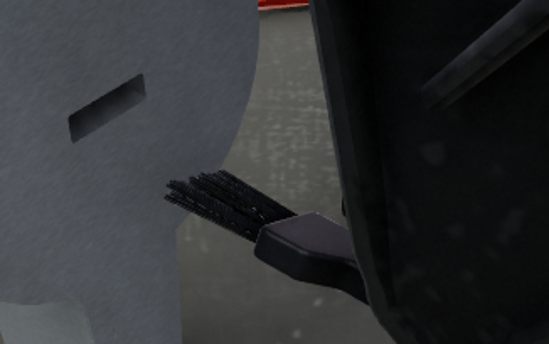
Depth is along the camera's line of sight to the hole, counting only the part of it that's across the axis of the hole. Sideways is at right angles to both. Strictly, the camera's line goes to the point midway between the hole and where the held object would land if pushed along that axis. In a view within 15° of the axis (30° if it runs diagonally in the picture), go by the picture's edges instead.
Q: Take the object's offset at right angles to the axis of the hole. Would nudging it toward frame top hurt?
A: No
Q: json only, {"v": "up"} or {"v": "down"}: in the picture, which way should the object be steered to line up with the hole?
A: {"v": "up"}
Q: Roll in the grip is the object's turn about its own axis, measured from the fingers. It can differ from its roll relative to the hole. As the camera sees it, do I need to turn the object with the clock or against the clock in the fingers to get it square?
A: against
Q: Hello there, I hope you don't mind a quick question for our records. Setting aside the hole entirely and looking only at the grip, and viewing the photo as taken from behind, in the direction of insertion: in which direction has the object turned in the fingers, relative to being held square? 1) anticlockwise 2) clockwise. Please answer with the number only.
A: 2
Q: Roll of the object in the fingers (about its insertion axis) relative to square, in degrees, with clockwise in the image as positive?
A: 25°
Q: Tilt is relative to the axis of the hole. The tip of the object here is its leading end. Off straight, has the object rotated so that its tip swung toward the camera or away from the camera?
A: Toward the camera
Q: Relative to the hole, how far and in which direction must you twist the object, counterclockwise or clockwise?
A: Twist it 28° counterclockwise.
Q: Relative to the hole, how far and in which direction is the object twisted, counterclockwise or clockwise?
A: It's twisted 28° clockwise.
